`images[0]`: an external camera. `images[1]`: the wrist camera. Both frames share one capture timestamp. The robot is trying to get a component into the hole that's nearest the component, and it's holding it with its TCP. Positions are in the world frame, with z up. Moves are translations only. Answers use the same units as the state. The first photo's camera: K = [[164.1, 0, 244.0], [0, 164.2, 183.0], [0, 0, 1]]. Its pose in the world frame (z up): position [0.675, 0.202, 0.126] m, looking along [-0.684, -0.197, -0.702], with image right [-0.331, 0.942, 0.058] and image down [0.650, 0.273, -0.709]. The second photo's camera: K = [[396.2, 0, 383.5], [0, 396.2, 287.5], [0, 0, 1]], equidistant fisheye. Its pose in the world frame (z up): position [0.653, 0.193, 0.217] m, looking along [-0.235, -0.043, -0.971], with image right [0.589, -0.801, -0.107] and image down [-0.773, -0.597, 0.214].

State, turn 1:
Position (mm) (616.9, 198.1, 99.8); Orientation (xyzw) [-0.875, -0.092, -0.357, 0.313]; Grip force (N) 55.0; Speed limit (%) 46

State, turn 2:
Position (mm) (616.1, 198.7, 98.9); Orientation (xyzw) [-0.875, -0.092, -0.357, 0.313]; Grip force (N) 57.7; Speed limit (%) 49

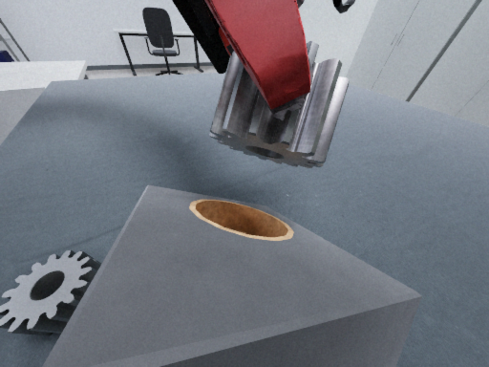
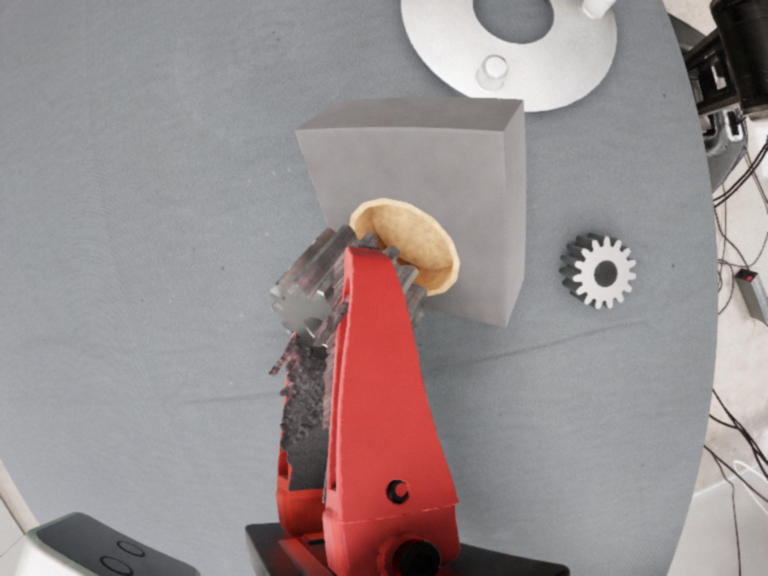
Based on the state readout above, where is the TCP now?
(616.1, 198.7, 98.9)
